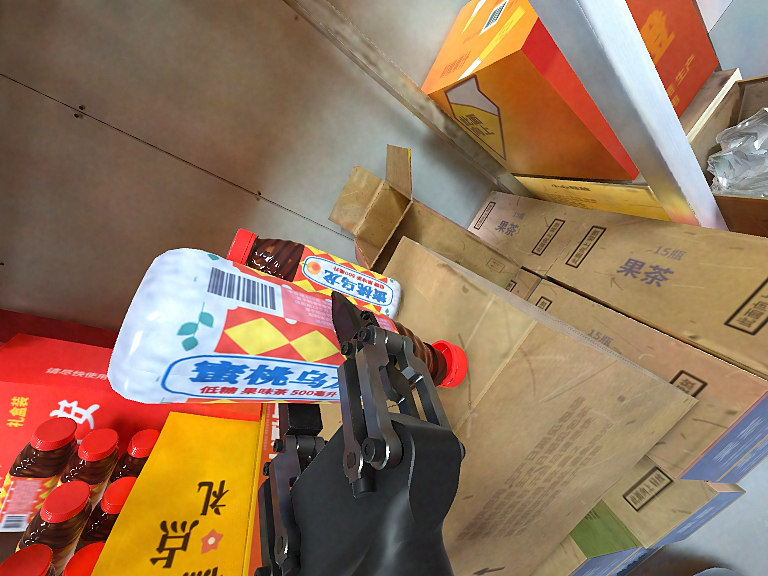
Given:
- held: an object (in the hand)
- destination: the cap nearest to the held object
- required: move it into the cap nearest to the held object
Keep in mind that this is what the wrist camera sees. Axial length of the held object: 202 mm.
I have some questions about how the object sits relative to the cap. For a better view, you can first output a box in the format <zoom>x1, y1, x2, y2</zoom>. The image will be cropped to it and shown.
<zoom>320, 270, 500, 450</zoom>
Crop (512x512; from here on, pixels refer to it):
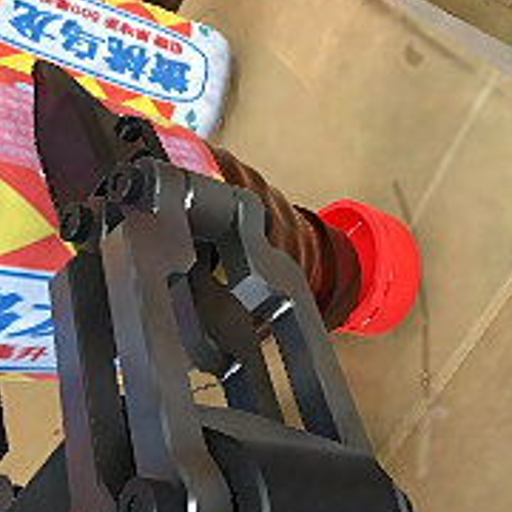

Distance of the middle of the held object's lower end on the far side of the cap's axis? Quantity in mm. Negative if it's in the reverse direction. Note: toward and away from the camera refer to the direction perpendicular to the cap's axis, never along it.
+1.4

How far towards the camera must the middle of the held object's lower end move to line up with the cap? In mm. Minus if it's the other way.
+1.4

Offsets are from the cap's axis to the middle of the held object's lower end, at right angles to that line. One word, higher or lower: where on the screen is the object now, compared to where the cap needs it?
lower

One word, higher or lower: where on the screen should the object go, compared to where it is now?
higher

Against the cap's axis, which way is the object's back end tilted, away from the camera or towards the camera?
towards

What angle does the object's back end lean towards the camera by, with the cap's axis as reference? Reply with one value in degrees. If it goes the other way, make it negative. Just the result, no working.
+10

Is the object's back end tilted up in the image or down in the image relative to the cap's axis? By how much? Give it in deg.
down, 3°

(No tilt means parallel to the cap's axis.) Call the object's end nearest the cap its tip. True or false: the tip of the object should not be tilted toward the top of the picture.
True

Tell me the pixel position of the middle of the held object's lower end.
(316, 276)

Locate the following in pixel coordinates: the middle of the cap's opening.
(336, 262)

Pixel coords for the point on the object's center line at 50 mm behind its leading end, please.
(197, 255)

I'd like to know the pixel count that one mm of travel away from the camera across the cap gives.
2.2

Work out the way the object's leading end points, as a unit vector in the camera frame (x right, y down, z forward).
[0.74, 0.29, 0.60]

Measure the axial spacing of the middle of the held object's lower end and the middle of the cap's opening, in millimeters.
5.4 mm

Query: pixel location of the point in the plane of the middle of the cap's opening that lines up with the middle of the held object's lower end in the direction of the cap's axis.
(329, 280)
